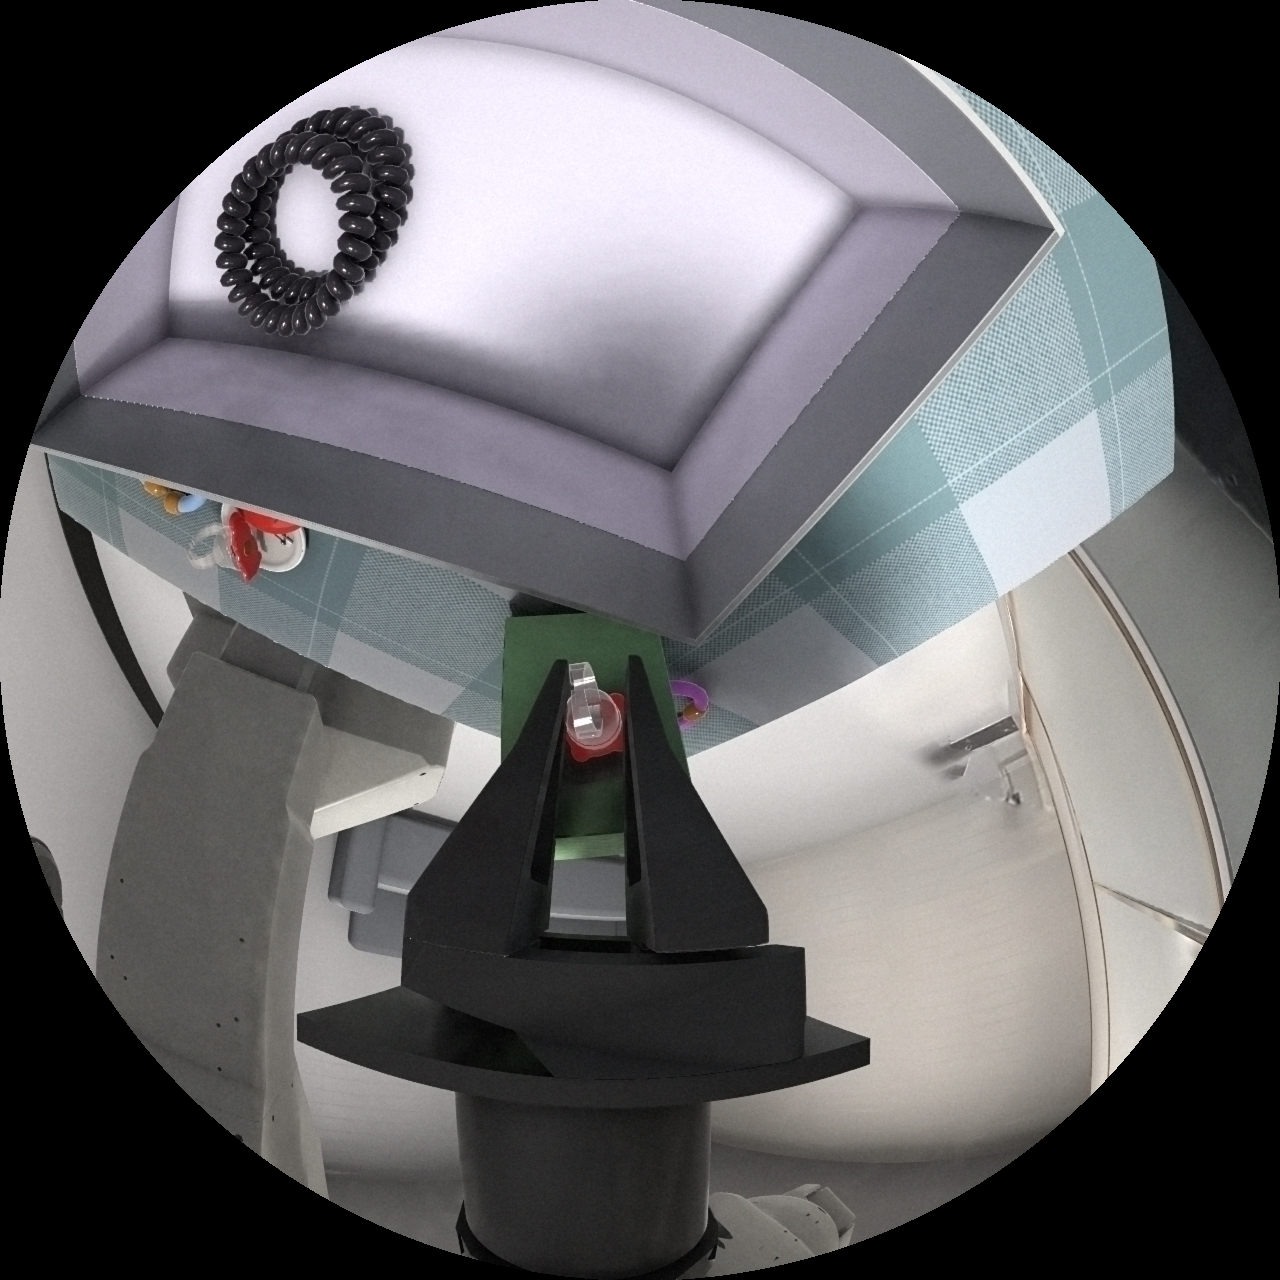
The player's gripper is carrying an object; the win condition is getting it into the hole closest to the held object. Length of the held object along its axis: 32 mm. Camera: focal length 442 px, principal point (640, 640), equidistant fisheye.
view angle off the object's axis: 20 deg
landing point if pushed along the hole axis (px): (596, 732)
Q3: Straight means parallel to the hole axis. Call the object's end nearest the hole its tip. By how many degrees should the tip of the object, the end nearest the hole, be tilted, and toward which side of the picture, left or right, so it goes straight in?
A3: 9° to the left
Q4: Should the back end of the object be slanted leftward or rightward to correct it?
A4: It should be slanted rightward.
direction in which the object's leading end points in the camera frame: [0.06, 0.49, 0.87]
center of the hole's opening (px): (597, 733)
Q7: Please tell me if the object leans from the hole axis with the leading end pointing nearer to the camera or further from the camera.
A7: further
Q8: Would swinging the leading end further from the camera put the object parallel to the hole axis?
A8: no
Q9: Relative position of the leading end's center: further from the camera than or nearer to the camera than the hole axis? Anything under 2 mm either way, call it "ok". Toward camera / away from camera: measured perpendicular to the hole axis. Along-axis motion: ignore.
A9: ok
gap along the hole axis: 4.2 mm
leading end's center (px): (596, 726)
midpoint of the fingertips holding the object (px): (597, 667)
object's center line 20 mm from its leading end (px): (585, 703)
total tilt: 12 deg
